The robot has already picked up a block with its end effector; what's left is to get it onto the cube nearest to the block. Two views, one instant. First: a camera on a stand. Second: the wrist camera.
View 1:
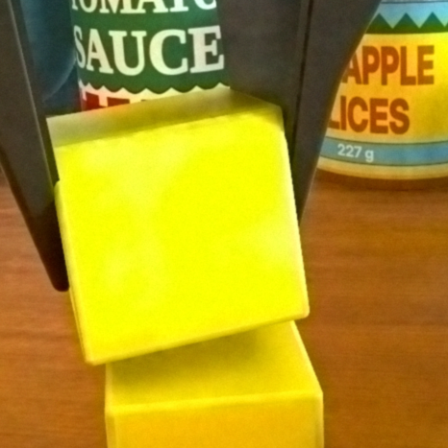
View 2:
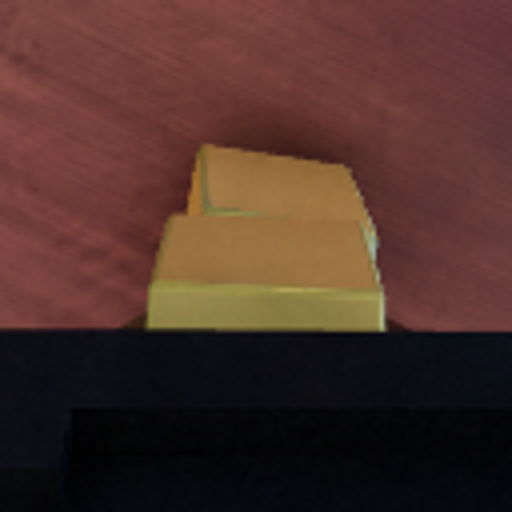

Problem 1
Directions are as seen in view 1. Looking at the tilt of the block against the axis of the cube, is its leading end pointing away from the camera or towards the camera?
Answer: towards
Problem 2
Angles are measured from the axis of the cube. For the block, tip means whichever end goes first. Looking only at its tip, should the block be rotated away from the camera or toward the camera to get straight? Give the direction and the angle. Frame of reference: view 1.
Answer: Away from the camera, 5°
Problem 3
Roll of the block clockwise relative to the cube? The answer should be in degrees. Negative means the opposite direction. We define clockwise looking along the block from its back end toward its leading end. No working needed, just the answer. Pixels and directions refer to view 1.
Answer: -8
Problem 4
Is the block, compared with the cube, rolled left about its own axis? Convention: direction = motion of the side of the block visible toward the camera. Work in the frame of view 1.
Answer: no
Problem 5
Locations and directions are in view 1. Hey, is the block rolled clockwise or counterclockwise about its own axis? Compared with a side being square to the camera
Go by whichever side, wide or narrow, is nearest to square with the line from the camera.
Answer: counterclockwise
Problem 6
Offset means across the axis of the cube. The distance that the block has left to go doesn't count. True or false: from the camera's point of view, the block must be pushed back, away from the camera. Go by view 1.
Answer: False
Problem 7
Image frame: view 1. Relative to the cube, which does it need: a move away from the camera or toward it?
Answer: toward
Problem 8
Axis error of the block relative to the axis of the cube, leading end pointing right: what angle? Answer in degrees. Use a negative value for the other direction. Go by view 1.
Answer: 6
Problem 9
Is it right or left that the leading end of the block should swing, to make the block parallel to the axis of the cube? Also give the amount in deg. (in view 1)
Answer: 6 degrees left
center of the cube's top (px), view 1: [204, 348]
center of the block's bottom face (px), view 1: [181, 308]
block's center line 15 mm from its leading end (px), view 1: [165, 210]
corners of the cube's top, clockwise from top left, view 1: [104, 311], [286, 296], [326, 392], [103, 412]
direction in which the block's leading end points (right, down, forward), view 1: [0.15, 0.97, 0.18]
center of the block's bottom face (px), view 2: [261, 317]
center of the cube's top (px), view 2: [275, 316]
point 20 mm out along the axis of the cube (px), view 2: [289, 393]
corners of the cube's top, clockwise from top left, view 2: [200, 206], [380, 233], [350, 428], [167, 403]
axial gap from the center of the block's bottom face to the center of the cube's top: 5 mm
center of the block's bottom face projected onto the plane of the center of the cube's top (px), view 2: [259, 299]
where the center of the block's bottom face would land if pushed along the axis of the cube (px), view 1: [183, 342]
